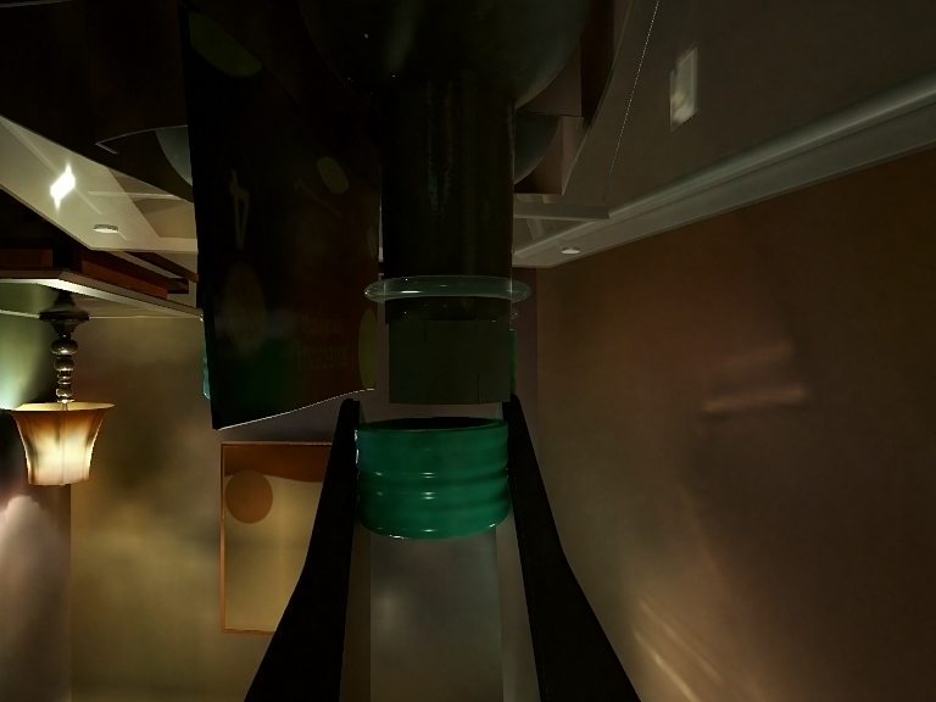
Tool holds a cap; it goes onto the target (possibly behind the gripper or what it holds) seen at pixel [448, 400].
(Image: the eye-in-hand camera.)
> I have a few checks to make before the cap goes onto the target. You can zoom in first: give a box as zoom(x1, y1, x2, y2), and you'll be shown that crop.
zoom(310, 330, 570, 590)
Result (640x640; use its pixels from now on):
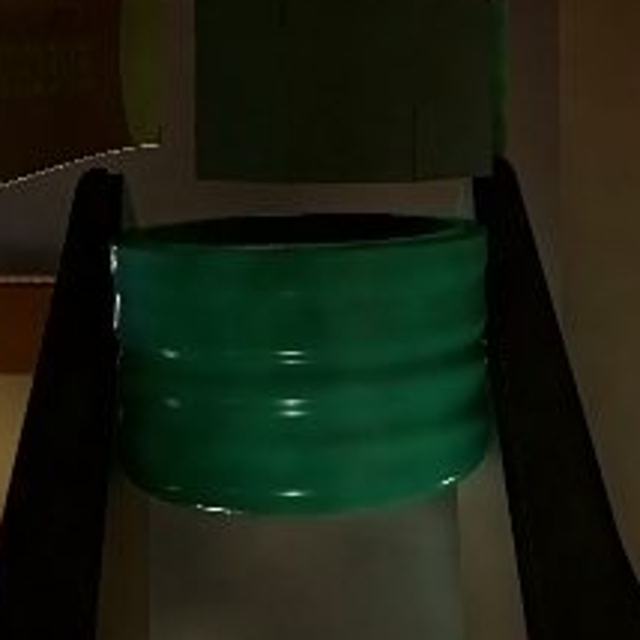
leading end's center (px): (299, 228)
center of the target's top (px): (341, 173)
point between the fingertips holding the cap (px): (310, 191)
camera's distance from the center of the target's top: 10.5 cm
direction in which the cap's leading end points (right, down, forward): [-0.03, -1.00, 0.02]
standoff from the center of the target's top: 3.9 mm
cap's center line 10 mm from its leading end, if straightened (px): (300, 375)
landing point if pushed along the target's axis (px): (298, 170)

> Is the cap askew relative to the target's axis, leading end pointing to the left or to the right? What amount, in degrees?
left, 1°

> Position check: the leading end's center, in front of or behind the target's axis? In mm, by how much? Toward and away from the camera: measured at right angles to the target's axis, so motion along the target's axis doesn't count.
Unclear from this view: somewhere between 6.0 mm in front and 7.0 mm behind. I'd look again from closer, or from another side.

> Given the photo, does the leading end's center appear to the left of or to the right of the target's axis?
left

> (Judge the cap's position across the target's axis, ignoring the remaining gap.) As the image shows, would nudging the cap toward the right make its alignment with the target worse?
No
